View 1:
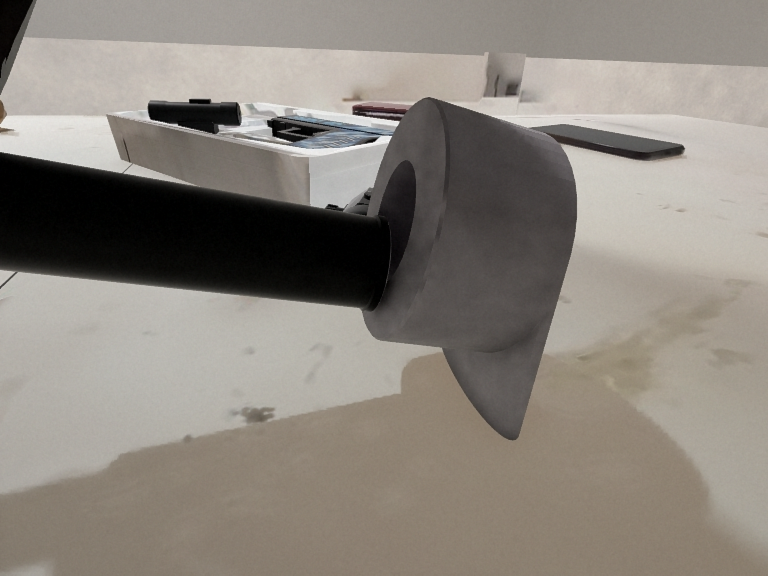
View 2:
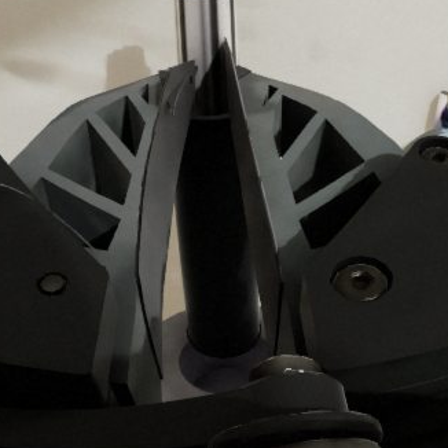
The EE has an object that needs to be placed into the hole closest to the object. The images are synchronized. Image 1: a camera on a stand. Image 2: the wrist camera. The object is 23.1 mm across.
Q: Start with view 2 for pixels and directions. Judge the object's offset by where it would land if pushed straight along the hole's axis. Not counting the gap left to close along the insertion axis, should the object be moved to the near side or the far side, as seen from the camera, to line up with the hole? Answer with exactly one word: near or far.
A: near

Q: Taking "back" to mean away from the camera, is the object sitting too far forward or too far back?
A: too far back

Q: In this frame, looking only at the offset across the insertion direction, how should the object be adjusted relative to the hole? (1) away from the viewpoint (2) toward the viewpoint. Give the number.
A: 2

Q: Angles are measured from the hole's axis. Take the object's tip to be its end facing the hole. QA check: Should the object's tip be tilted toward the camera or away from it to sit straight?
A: The tip should be tilted 1.9° away from the camera.
